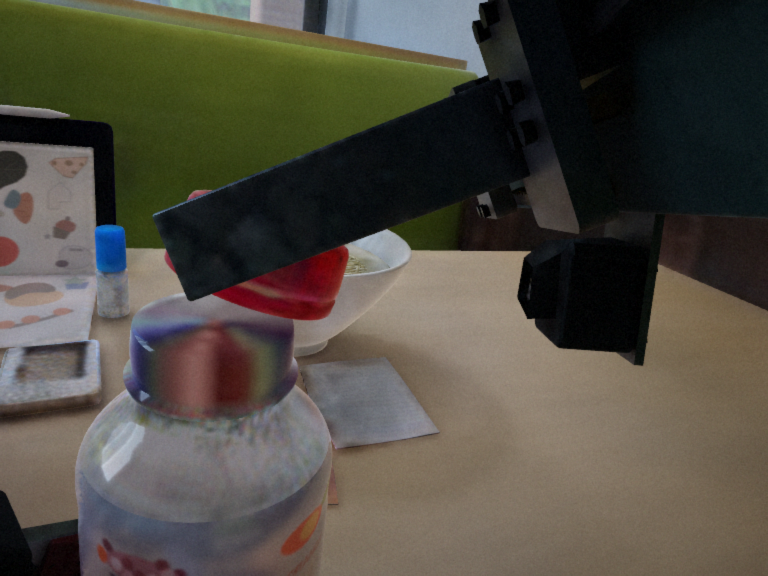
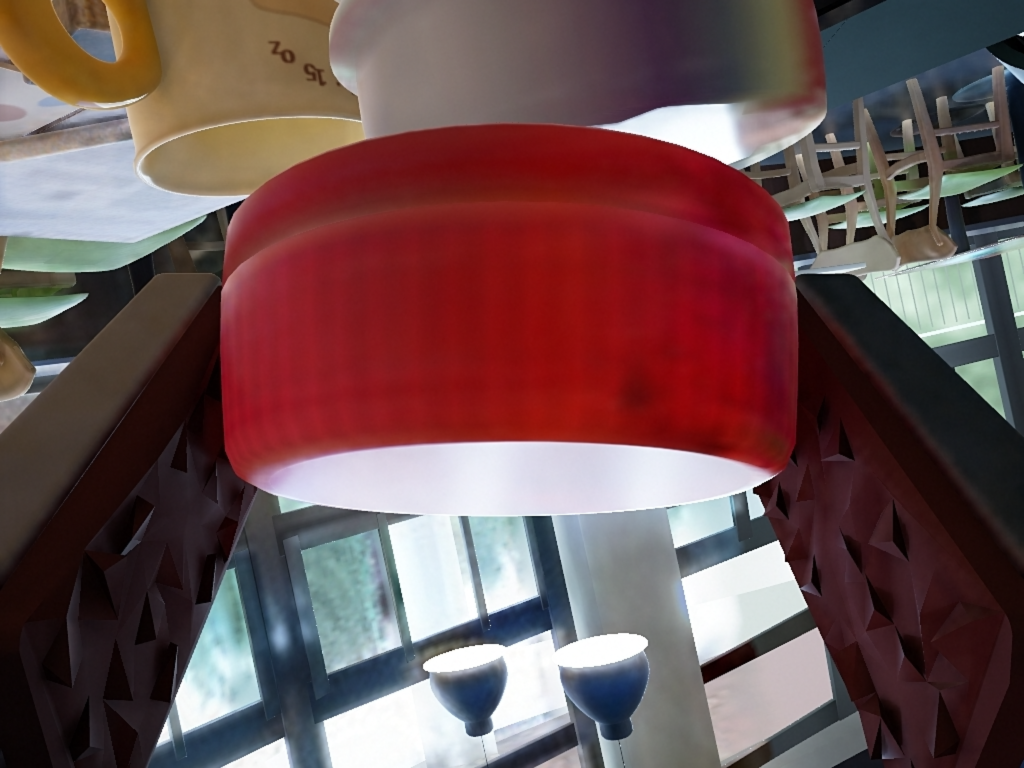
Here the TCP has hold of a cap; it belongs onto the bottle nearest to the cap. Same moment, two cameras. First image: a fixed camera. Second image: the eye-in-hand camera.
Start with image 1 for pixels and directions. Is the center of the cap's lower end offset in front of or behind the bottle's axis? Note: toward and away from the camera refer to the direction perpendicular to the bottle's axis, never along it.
Behind
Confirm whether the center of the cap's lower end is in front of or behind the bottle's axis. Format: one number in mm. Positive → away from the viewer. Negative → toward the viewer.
7
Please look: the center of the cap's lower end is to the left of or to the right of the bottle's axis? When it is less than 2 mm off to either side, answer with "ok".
Right
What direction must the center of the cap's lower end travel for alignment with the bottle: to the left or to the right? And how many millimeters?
Left, 8 mm
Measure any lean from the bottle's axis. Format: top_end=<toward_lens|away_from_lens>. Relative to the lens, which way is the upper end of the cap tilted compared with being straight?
top_end=away_from_lens
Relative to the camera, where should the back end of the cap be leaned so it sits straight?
Toward the camera
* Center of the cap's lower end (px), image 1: (250,284)
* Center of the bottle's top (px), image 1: (216,320)
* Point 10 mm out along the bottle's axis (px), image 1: (217,280)
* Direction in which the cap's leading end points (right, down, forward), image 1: [-0.38, 0.91, 0.16]
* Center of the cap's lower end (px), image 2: (508,263)
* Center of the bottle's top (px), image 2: (602,173)
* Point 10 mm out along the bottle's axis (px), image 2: (627,292)
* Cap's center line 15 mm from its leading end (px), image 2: (510,457)
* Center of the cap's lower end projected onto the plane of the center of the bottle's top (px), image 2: (491,182)
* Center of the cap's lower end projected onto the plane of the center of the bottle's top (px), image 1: (249,307)
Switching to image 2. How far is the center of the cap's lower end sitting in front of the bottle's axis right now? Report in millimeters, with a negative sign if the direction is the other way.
6
